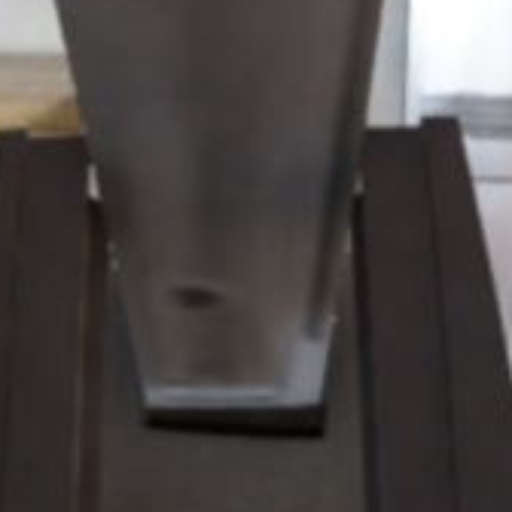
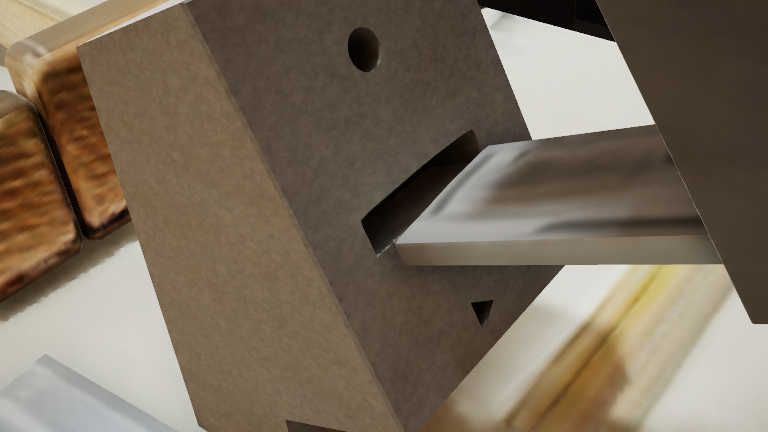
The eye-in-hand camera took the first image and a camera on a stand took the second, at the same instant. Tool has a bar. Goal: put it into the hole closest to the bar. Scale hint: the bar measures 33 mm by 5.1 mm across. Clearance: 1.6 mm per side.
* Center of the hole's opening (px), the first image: (233, 416)
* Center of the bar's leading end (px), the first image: (232, 393)
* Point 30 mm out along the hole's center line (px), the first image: (232, 358)
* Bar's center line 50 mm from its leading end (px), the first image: (229, 277)
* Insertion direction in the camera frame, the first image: [0.10, 0.42, 0.90]
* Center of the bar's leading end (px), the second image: (448, 201)
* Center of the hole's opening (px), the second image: (426, 187)
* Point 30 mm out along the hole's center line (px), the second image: (556, 175)
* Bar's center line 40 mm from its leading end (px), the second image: (636, 187)
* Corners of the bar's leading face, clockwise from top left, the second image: (488, 143), (498, 164), (405, 265), (393, 242)
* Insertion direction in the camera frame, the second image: [-0.68, 0.05, 0.73]
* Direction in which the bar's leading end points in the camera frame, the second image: [-0.68, 0.04, 0.73]
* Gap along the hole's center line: 0.004 m
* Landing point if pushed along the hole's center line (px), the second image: (435, 202)
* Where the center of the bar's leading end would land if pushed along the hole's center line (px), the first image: (232, 399)
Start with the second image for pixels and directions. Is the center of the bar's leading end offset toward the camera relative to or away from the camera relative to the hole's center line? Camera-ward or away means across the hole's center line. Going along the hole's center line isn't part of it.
Away
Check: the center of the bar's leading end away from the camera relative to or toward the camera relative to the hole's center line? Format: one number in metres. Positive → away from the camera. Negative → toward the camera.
0.002
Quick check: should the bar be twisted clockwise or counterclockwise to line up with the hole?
clockwise
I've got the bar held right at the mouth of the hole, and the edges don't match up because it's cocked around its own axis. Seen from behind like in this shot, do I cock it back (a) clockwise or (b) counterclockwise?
a
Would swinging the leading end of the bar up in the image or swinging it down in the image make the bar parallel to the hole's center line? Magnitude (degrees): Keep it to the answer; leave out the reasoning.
0 deg
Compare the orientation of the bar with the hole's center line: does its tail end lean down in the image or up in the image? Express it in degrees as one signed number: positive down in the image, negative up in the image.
0
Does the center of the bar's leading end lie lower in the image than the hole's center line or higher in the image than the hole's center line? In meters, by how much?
Lower, 0.003 m
